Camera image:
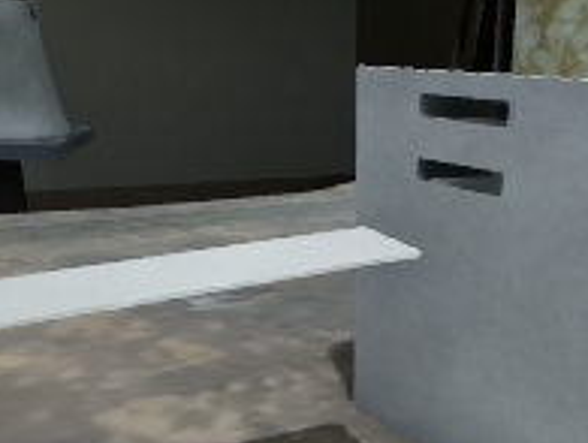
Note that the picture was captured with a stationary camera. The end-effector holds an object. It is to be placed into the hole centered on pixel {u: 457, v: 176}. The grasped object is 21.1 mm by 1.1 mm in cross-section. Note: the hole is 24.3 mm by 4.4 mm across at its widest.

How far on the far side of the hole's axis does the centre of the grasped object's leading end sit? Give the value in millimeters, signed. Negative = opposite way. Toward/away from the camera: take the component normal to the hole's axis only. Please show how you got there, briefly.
Leading end at (391, 241), hole at (457, 176)
Gap along the axis ≈ 21.0 mm
Pushed straight in, it lands at (475, 231)
Its miss has a component of 13.6 px closer to the camera
Scale that way ≈ 3.53 px/mm
Offset = 13.6 / 3.53 = 3.9 mm
Answer: -3.9

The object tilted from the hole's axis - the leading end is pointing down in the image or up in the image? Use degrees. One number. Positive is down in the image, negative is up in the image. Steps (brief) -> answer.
Leading end at (391, 241)
50 mm back along its center line: (78, 290)
If it were straight, that would be at (88, 275)
The difference has a component of 18.3 px down in the image
At about 7.5 px/mm, that's 18.3 / 7.5 = 2.4 mm
Its rear end leans asin(2.4 / 50) = 3° that way, so its leading end points up in the image
Answer: -3

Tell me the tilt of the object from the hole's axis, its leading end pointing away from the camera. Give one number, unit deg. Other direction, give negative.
-11
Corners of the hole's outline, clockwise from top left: (417, 157), (503, 172), (501, 197), (416, 179)
